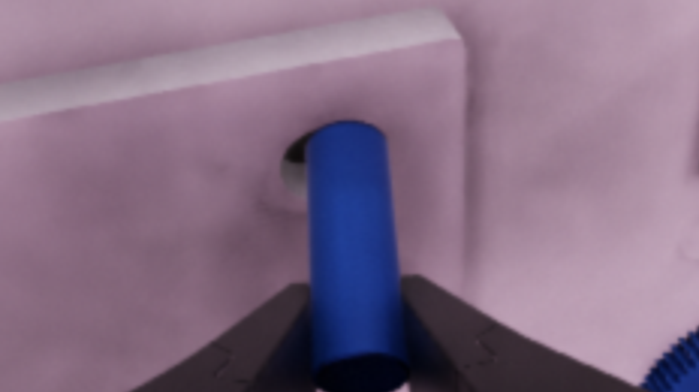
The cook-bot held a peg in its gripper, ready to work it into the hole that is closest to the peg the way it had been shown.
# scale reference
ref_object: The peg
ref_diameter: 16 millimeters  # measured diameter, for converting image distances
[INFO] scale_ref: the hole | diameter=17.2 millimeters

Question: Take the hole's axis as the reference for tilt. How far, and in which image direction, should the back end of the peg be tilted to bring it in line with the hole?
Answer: 14.7° to the right
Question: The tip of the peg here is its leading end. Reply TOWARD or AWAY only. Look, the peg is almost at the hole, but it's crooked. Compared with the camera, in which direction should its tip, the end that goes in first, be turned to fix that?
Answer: AWAY
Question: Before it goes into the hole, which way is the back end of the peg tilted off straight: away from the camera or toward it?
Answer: The back end is tilted 11.2° away from the camera.
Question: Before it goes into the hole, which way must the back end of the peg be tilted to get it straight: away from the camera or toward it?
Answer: The back end must be tilted 11.2° toward the camera.
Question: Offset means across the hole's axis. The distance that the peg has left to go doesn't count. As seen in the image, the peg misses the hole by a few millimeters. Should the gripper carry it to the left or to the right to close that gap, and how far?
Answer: To the left, 5.9 mm
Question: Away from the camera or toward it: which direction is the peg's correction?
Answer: Away from the camera.
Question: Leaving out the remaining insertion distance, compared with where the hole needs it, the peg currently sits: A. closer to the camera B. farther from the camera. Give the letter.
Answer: A
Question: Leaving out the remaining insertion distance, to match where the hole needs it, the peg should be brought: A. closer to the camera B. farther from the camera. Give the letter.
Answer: B
